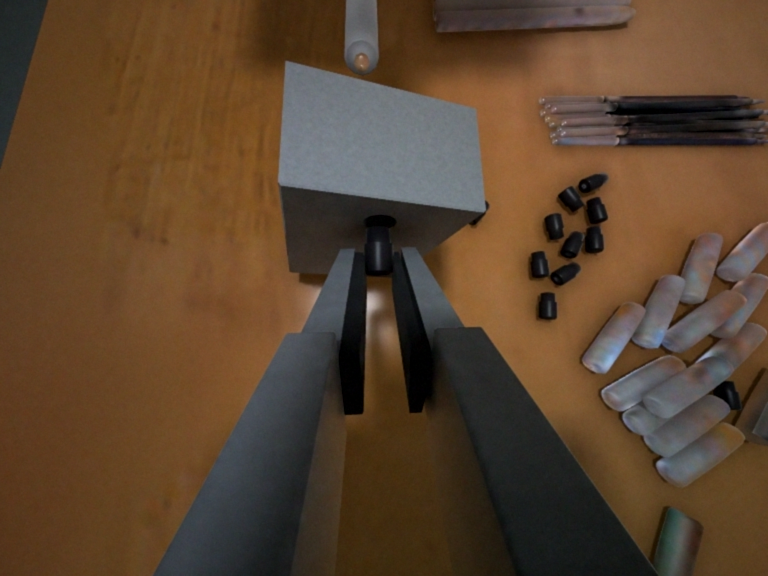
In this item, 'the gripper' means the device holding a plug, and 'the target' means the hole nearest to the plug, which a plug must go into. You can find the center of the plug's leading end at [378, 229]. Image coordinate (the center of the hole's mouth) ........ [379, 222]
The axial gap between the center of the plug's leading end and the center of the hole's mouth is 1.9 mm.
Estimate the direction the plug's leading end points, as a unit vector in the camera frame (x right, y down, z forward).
[-0.02, -1.00, 0.09]
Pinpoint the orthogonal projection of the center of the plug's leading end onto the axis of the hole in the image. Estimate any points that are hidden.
[379, 228]
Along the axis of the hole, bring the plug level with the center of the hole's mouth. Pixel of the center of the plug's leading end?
[377, 223]
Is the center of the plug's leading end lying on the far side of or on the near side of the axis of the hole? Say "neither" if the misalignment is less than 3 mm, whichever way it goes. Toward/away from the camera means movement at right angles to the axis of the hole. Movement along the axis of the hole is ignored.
neither
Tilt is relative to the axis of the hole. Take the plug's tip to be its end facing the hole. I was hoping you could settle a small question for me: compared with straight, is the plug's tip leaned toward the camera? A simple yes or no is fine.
Yes
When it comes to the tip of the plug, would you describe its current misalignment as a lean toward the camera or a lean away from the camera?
Toward
